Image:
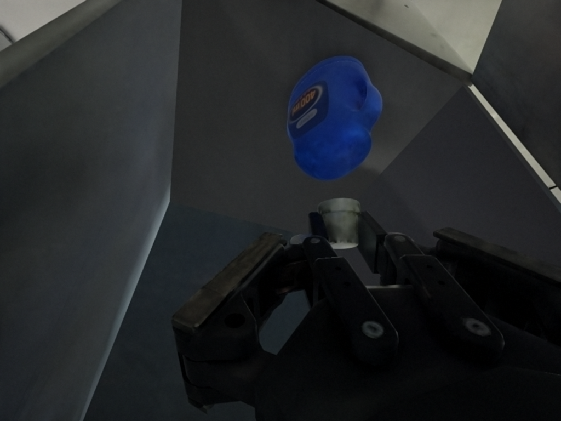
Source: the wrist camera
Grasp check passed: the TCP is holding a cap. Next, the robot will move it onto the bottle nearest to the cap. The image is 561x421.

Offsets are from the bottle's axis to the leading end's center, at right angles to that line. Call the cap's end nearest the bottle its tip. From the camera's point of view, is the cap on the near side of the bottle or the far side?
The far side.
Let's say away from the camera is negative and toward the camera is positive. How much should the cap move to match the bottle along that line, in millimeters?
+4.8 mm
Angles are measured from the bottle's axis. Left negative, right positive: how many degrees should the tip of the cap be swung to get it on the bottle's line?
-3°
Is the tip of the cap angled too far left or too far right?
Too far right
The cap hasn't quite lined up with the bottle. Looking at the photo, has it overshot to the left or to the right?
It has overshot to the left.
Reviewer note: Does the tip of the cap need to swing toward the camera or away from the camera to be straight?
The tip needs to swing 19° away from the camera.
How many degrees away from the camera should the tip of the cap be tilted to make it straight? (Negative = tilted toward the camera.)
19°
